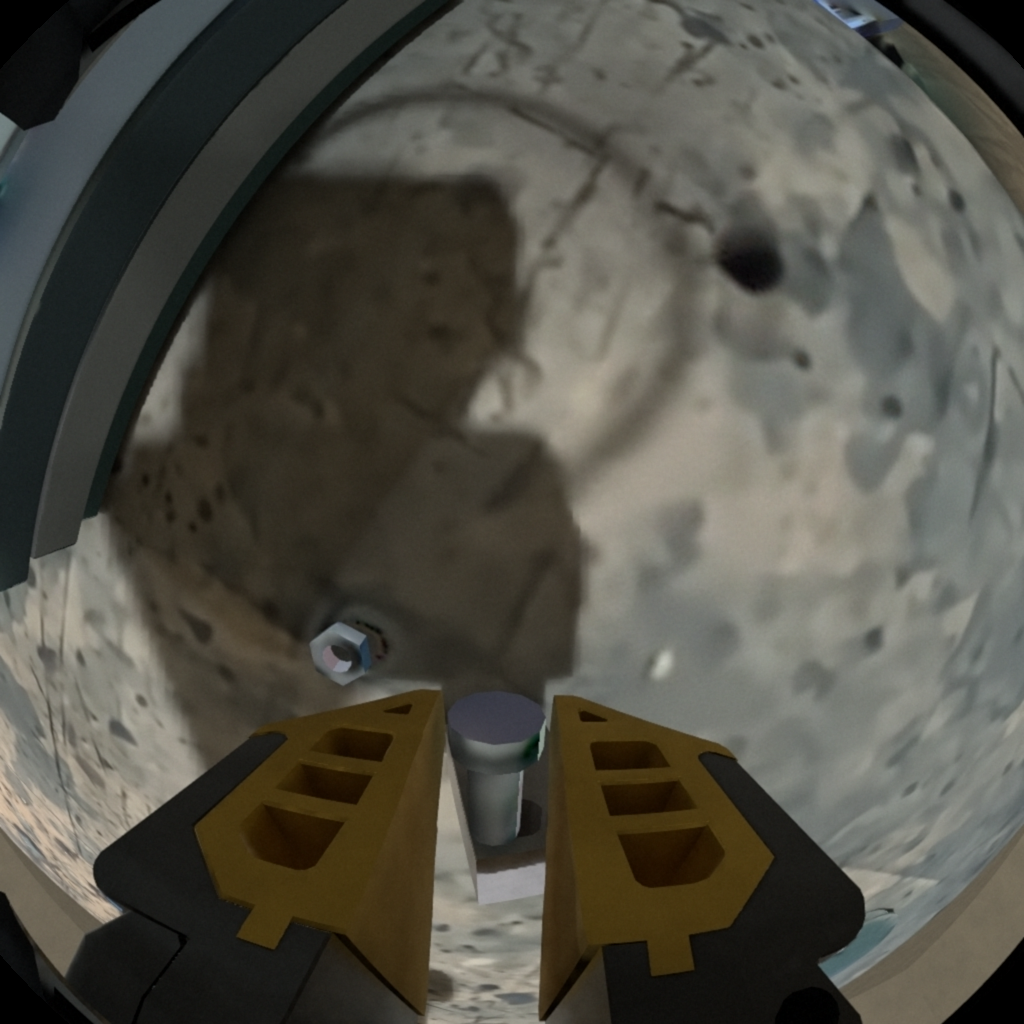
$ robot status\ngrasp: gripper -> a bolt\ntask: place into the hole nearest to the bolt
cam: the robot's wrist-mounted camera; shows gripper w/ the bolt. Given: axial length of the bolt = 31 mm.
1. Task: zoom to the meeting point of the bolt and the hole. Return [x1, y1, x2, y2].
[380, 620, 640, 880]
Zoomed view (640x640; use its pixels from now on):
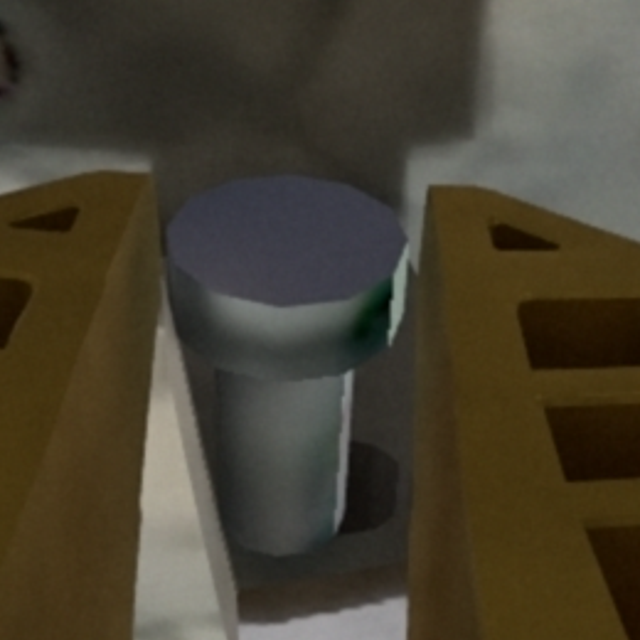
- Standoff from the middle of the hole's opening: 2.1 mm
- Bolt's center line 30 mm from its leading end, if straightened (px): (278, 255)
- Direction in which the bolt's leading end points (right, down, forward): [-0.04, 0.99, 0.16]
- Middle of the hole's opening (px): (339, 485)
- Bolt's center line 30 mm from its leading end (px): (286, 246)

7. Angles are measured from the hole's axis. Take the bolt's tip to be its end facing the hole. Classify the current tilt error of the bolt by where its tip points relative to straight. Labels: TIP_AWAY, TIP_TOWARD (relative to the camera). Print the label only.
TIP_TOWARD

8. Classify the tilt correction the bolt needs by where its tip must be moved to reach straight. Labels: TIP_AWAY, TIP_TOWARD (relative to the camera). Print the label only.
TIP_AWAY
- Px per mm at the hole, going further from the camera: 7.6

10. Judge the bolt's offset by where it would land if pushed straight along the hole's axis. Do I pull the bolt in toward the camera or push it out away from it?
Push it out away from the camera, 5.2 mm.

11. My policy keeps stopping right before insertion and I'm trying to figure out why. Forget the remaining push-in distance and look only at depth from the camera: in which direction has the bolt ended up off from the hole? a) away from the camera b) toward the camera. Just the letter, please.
b

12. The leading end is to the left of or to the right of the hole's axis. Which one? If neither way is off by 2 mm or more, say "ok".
Left

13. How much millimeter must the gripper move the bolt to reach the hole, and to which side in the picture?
5.3 mm to the right
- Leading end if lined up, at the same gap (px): (340, 470)
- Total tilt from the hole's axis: 3°
